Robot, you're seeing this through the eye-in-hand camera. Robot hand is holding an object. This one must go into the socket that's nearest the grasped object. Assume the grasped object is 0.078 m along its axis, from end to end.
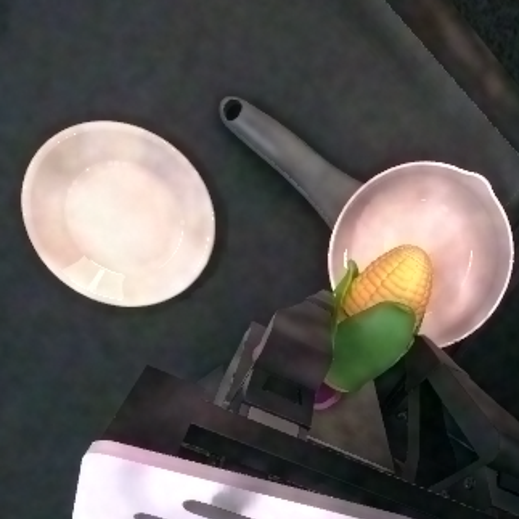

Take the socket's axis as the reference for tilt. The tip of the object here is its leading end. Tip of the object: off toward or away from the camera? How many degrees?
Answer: Away, 2°
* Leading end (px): [334, 377]
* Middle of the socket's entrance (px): [299, 373]
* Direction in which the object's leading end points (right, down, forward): [-0.47, 0.76, 0.44]
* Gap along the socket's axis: 9.0 mm
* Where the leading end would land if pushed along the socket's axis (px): [326, 389]
